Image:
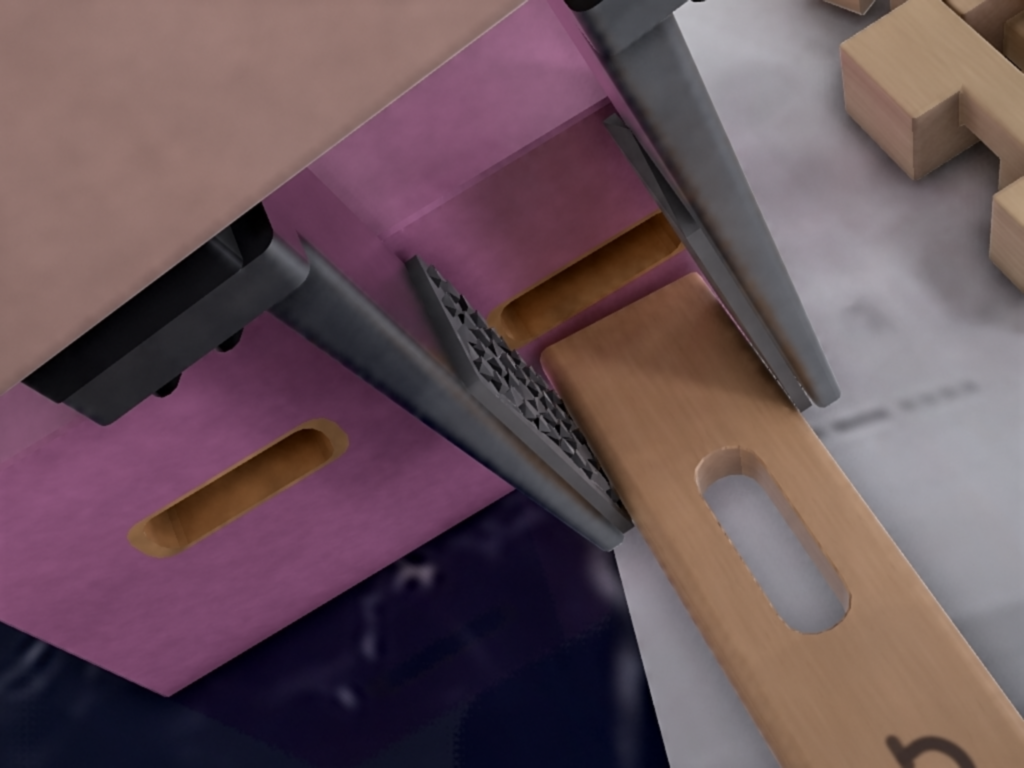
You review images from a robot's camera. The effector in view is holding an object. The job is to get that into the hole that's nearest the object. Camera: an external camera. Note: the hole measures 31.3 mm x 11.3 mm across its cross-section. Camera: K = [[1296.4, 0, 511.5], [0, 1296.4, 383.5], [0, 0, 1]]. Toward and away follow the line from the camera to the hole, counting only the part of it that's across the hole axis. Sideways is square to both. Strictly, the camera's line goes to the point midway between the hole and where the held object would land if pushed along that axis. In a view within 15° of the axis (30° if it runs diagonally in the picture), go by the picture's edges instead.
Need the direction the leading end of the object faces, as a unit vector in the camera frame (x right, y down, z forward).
[-0.42, -0.73, 0.54]
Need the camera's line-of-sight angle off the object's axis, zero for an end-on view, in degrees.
57
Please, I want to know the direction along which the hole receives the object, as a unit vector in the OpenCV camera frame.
[-0.43, -0.74, 0.52]
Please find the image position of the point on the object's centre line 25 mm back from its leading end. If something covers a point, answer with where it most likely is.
(699, 441)
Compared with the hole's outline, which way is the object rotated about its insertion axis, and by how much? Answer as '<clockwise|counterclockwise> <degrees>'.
clockwise 6
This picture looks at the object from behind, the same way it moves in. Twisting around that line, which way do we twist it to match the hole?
Counterclockwise.
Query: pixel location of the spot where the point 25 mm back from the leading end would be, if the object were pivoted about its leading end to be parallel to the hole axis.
(701, 442)
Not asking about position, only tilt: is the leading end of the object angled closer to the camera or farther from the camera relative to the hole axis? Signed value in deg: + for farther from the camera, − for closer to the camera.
1
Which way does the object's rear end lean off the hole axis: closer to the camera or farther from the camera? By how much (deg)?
1 deg closer
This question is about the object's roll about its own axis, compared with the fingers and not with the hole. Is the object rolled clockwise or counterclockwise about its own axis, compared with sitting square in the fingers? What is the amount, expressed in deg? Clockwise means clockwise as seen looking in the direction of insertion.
14 deg clockwise
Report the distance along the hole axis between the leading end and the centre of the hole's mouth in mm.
2.1 mm
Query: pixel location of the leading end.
(622, 323)
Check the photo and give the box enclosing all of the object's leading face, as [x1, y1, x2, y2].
[536, 265, 703, 380]
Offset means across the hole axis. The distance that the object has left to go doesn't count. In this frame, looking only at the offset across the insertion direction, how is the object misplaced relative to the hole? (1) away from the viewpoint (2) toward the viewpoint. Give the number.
1
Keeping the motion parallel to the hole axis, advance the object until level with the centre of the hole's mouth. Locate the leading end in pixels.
(615, 314)
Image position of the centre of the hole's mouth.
(592, 277)
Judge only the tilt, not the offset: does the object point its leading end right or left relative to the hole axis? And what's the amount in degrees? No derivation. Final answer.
0 deg
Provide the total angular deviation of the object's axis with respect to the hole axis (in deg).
1
